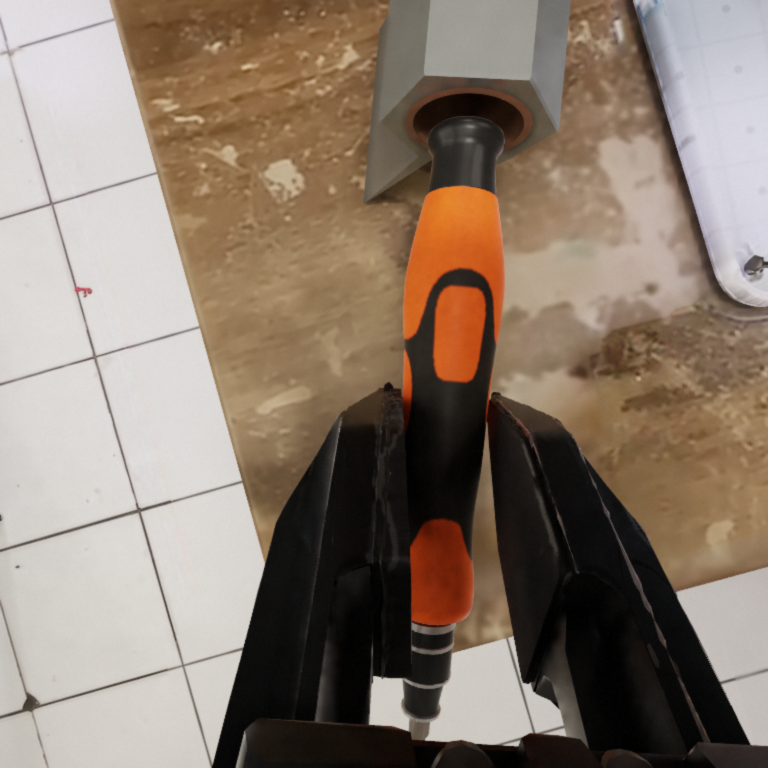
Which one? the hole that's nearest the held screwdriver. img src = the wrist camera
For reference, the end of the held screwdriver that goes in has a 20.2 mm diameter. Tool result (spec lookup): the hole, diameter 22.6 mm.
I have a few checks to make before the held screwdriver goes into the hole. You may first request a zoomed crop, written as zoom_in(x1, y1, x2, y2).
zoom_in(240, 40, 670, 470)
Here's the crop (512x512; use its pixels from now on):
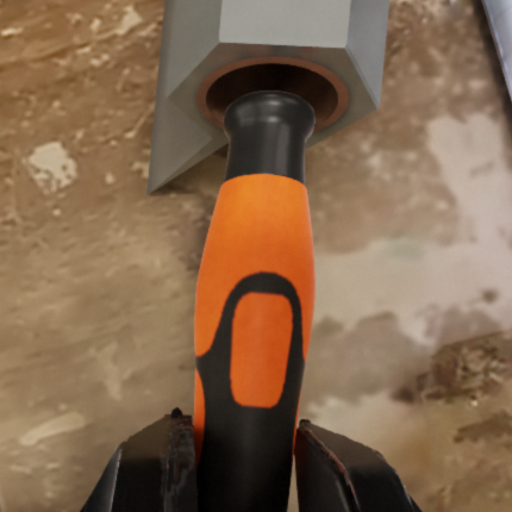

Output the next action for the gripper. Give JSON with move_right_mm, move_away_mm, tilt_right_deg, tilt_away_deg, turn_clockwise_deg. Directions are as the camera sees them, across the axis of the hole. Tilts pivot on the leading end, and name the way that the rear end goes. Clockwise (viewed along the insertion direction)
{"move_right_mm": 0.1, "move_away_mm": 0.8, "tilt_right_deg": -1, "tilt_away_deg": -1, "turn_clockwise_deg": 0}

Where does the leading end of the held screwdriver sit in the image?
(269, 108)

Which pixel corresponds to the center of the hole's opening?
(270, 103)

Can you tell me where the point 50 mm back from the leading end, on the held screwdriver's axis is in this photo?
(246, 398)

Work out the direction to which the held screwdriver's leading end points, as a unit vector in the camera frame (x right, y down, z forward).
[0.08, -1.00, -0.01]

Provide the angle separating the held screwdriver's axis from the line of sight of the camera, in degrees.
63°

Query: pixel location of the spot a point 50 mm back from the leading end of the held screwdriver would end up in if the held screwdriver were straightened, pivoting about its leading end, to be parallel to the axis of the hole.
(242, 397)

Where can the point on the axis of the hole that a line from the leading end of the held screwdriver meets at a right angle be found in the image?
(270, 111)

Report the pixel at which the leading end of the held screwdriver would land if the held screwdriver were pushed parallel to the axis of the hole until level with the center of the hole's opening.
(270, 100)

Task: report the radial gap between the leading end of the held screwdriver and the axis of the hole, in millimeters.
0.8 mm
